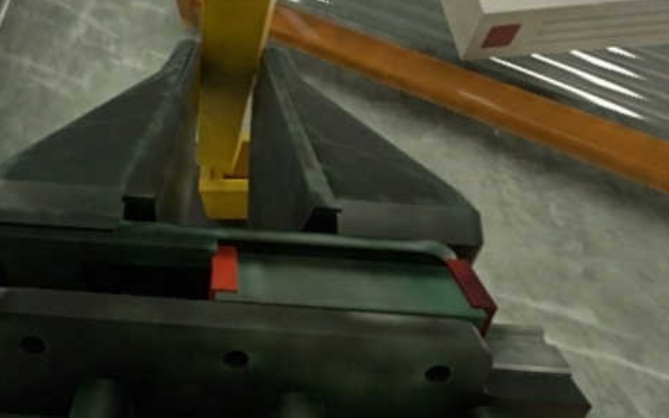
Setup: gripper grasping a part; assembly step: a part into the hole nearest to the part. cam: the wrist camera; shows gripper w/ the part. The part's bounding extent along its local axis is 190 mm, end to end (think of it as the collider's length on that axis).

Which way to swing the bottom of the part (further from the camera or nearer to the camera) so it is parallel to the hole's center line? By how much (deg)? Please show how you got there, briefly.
Bottom at (218, 155)
50 mm back along its center line: (227, 93)
If it were straight, that would be at (201, 79)
The difference has a component of 17.5 px nearer to the camera
At about 2.67 px/mm, that's 17.5 / 2.67 = 6.6 mm
Its upper end leans asin(6.6 / 50) = 8° that way, so its bottom points further from the camera
Answer: nearer, 8°
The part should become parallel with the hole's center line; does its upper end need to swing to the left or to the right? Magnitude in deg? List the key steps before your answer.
Bottom at (218, 155)
50 mm back along its center line: (227, 93)
If it were straight, that would be at (201, 79)
The difference has a component of 23.1 px to the right
At about 3.31 px/mm, that's 23.1 / 3.31 = 7.0 mm
Its upper end leans asin(7.0 / 50) = 8° that way, so its bottom points to the left
Answer: left, 8°
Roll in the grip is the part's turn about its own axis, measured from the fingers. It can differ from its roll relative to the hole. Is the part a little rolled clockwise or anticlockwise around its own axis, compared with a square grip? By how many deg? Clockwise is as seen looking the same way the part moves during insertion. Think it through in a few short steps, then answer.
Across its bottom, its midline runs from (203, 150) to (234, 160)
Square in the fingers, that would run from (202, 154) to (235, 157)
So it's rolled about 14° clockwise
Answer: clockwise, 14°
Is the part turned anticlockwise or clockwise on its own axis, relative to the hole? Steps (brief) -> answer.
Across its bottom, its midline runs from (203, 150) to (234, 160)
Matched to the hole, that would run from (202, 154) to (235, 156)
So it's rolled about 15° clockwise
Answer: clockwise
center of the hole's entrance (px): (233, 160)
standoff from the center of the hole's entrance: 3.7 mm
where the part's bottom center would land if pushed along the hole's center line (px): (219, 160)
